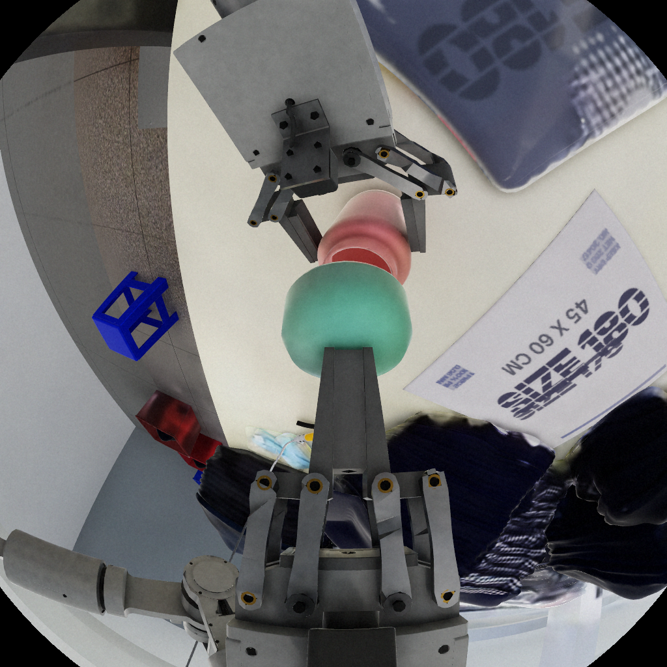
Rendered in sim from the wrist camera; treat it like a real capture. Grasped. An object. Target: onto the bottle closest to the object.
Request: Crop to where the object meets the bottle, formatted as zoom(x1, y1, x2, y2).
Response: zoom(240, 200, 470, 430)
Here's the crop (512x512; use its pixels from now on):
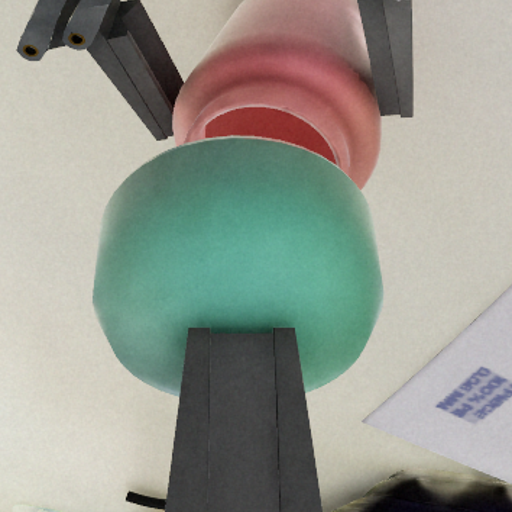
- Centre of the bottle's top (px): (262, 172)
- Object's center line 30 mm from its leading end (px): (238, 326)
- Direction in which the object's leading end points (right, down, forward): [0.02, -0.78, 0.63]
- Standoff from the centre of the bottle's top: 47.1 mm
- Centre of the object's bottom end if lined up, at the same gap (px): (232, 261)

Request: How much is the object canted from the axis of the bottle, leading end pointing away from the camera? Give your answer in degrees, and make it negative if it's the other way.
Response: -4.2

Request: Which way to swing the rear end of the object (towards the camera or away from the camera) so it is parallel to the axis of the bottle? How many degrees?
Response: Towards, 4.2°

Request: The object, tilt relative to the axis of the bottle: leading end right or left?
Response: Left

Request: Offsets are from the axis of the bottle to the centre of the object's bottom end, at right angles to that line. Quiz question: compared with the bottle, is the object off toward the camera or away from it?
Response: Toward it

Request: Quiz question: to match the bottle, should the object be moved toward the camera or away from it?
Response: Away from it
